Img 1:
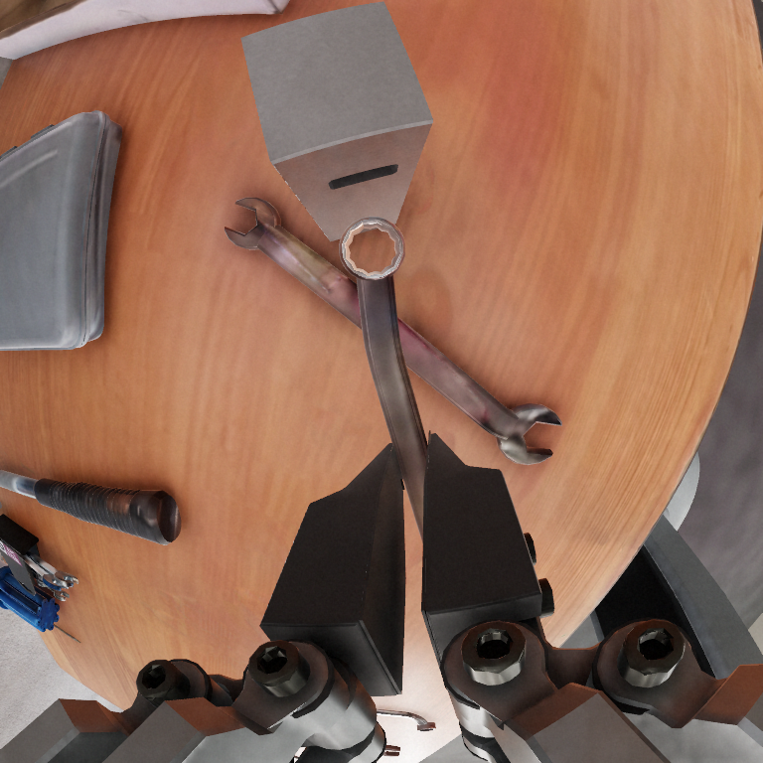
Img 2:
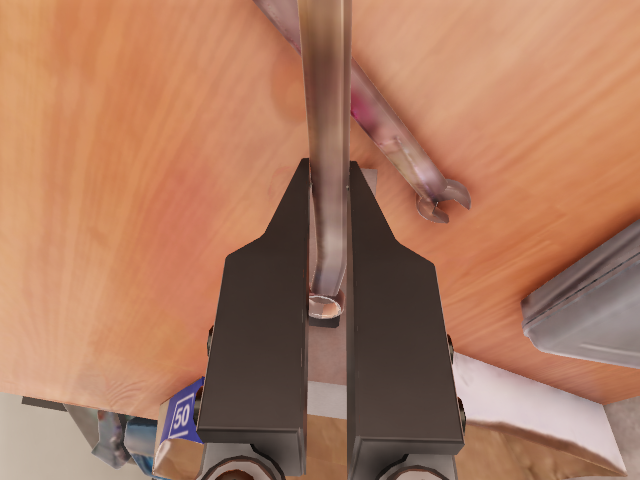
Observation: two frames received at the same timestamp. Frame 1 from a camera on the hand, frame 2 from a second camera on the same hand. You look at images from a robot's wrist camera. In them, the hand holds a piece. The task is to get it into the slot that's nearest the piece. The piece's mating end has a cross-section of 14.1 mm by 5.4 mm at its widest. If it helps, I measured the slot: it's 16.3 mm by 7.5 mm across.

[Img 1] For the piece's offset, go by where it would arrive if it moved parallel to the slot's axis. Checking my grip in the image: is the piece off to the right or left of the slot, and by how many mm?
Left, 3 mm
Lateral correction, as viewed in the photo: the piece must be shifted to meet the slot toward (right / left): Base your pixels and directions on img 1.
Right
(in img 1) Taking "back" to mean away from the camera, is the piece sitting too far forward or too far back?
too far forward
